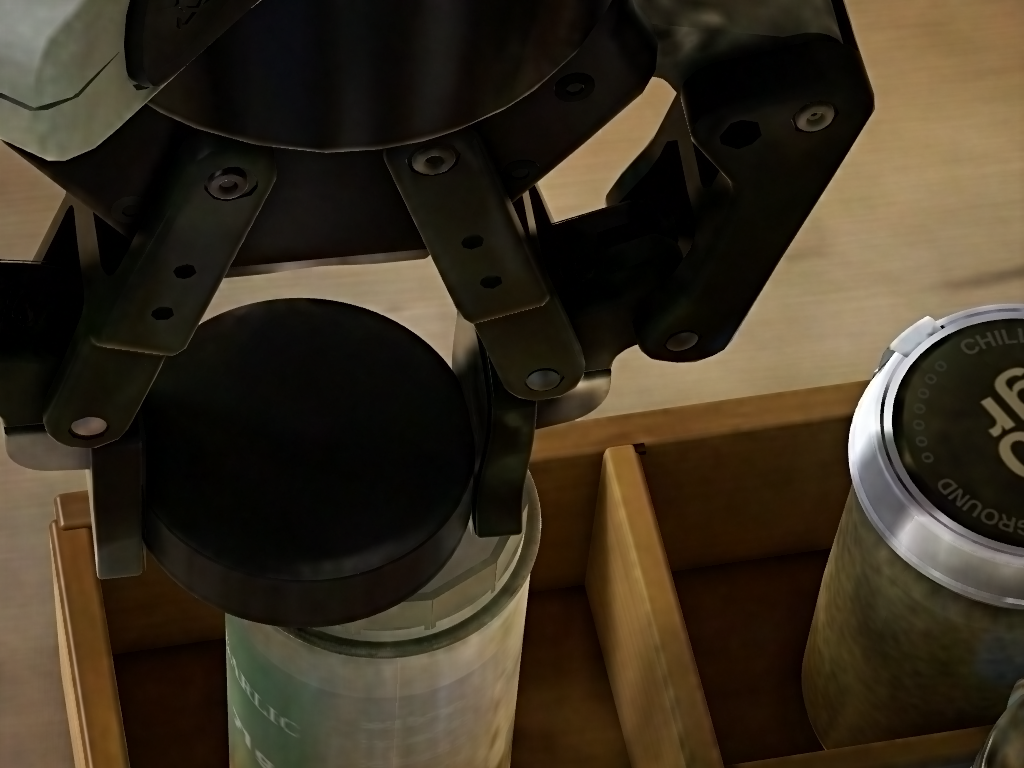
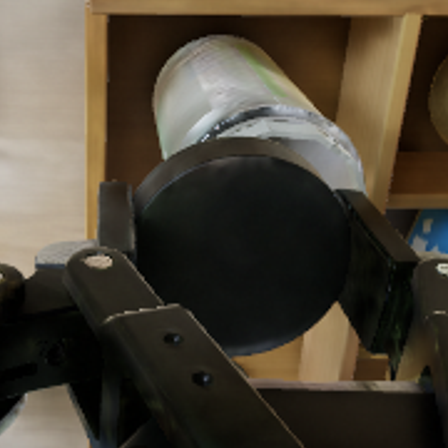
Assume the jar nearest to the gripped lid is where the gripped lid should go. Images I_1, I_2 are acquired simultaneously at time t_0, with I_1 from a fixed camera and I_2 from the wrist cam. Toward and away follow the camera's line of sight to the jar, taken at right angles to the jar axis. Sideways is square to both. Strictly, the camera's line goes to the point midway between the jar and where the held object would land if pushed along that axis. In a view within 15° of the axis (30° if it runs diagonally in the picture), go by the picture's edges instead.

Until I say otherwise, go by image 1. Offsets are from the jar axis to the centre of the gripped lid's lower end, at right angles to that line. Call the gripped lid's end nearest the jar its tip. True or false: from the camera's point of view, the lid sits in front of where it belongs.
True
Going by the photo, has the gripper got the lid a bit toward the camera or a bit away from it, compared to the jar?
A bit toward the camera, 4.9 mm.
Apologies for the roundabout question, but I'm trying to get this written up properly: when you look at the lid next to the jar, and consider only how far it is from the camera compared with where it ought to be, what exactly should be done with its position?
Move it farther from the camera
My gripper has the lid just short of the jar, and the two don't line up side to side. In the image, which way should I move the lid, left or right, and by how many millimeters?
Right, 11.4 mm
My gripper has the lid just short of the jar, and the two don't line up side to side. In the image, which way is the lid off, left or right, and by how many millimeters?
Left, 11.4 mm
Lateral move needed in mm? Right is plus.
11.4 mm
